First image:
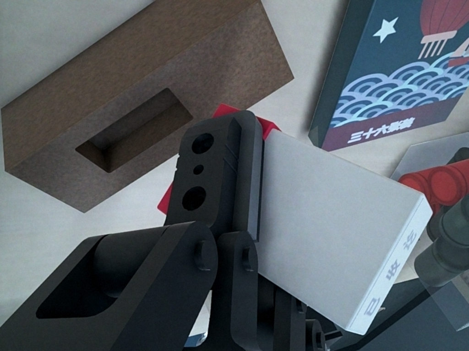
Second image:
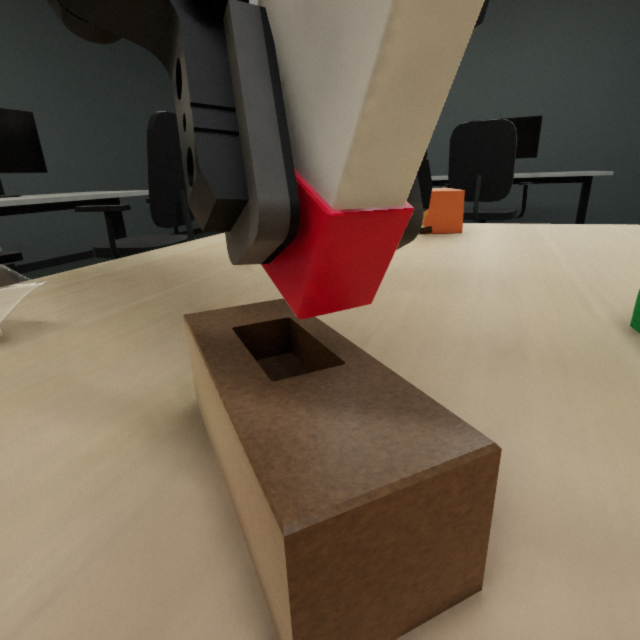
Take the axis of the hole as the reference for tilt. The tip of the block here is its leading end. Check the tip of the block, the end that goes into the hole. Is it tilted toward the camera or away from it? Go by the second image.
Away from it
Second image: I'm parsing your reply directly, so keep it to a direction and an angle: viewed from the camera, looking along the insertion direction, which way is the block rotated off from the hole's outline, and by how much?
counterclockwise 8°
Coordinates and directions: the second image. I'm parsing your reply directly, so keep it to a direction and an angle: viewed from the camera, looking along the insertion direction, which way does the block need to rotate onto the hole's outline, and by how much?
clockwise 8°
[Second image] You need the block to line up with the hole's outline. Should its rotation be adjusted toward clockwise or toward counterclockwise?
It should be adjusted toward clockwise.
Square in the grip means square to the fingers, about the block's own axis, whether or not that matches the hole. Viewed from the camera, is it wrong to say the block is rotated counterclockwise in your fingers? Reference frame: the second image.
No
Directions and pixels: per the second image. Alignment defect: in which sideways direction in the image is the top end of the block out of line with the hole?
Right
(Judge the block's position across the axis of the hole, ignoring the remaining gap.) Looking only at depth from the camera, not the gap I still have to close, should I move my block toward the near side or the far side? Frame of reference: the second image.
Toward the far side.
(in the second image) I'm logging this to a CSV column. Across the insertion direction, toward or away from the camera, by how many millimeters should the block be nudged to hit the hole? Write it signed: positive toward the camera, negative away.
-17.4
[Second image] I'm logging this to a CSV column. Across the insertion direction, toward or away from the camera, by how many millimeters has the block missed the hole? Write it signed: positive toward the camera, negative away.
17.4
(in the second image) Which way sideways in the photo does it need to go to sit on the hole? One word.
left
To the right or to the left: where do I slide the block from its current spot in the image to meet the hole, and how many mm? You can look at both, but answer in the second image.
To the left, 4.0 mm
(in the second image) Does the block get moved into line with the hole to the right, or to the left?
left
